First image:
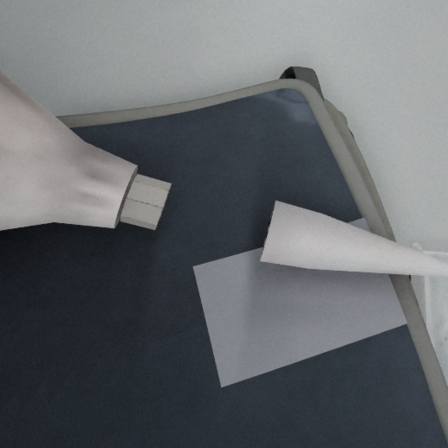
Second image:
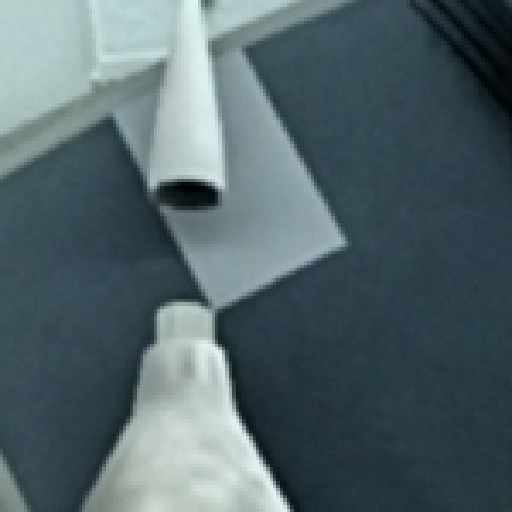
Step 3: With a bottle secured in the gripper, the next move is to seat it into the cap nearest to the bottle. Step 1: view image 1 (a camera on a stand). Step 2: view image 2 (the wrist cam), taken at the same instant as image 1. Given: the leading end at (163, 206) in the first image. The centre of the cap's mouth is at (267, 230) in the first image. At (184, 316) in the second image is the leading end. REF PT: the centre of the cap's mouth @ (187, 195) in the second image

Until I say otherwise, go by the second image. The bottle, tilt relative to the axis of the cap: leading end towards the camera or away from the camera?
away
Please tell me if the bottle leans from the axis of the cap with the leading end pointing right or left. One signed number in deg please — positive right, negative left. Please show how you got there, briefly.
Leading end at (184, 316)
30 mm back along its center line: (184, 457)
If it were straight, that would be at (183, 464)
The difference has a component of 1.3 px right
At about 5.28 px/mm, that's 1.3 / 5.28 = 0.2 mm
Its rear end leans asin(0.2 / 30) = 0° that way
So: 0
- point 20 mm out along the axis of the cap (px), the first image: (188, 212)
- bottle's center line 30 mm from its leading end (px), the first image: (29, 170)
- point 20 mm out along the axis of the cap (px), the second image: (186, 287)
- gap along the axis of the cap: 26.1 mm
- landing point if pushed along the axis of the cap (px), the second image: (185, 195)
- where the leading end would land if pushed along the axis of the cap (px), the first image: (268, 229)
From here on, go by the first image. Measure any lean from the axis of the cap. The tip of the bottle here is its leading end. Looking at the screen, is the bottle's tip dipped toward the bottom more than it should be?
Yes
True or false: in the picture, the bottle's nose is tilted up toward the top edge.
False
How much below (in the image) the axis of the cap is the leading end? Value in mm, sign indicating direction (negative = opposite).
-0.2
